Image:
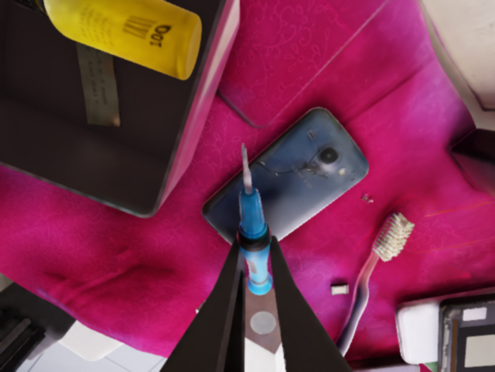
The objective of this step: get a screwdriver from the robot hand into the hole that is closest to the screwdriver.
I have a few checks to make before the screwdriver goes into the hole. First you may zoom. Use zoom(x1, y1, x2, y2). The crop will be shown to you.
zoom(170, 162, 380, 372)
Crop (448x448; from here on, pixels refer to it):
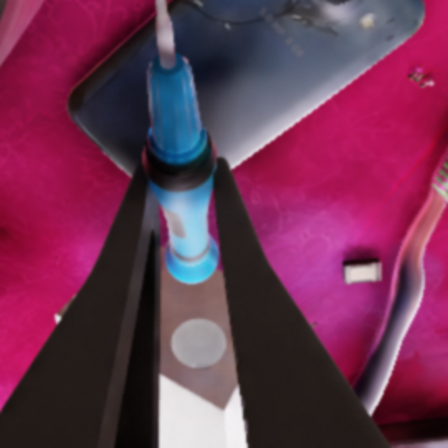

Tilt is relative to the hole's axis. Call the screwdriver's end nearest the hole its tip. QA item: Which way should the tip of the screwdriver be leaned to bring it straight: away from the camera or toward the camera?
The tip should be leaned 27° toward the camera.

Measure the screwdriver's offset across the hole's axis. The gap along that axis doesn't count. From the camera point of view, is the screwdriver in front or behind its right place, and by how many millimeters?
Behind, 5.7 mm

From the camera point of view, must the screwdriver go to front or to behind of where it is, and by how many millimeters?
To front, 5.7 mm

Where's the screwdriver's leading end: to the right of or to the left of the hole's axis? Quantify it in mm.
0.0 mm
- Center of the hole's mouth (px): (198, 342)
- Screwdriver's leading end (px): (191, 255)
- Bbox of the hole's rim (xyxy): [171, 318, 226, 367]
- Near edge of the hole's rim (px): (200, 367)
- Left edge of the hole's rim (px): (171, 343)
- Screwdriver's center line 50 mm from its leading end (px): (183, 183)
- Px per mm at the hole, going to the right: 3.0
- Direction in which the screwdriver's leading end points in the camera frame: [0.08, 0.66, 0.75]
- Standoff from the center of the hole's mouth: 31.7 mm
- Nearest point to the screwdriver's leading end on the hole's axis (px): (192, 269)
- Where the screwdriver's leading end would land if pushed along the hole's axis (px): (197, 327)
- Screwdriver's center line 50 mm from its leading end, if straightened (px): (180, 119)
